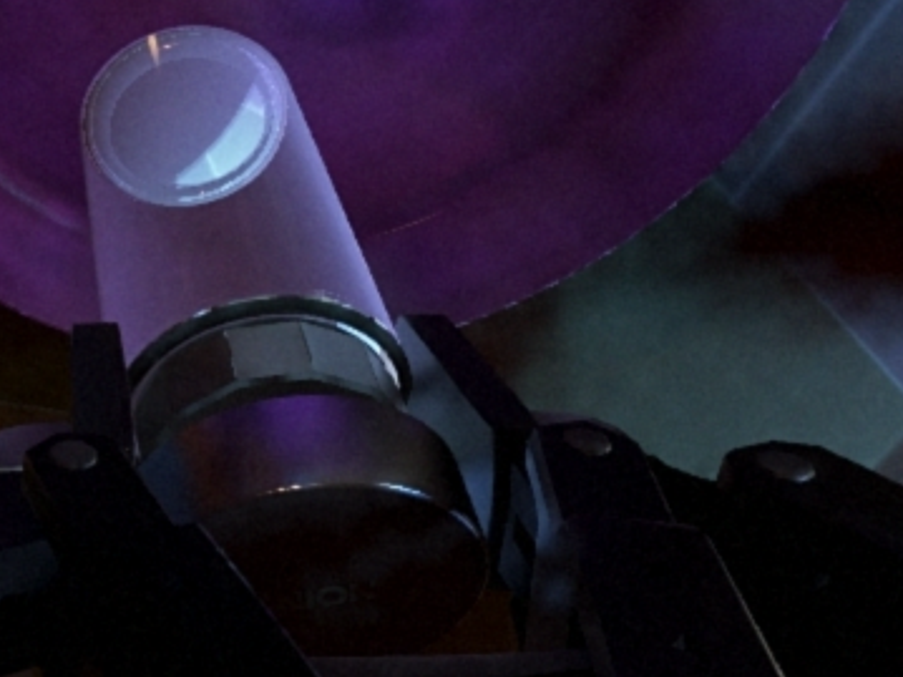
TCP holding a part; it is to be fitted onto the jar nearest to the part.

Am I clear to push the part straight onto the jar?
Not yet. Move the part 2.3 mm to the far side. Then guide it straight on.
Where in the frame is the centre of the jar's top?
[278, 469]
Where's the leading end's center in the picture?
[288, 506]
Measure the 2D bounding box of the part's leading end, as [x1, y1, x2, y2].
[120, 394, 458, 599]
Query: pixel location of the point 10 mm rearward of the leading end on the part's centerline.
[303, 577]
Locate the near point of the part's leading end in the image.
[259, 399]
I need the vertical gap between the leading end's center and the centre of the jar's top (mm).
7.8 mm
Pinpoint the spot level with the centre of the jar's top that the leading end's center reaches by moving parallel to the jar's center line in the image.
[275, 458]
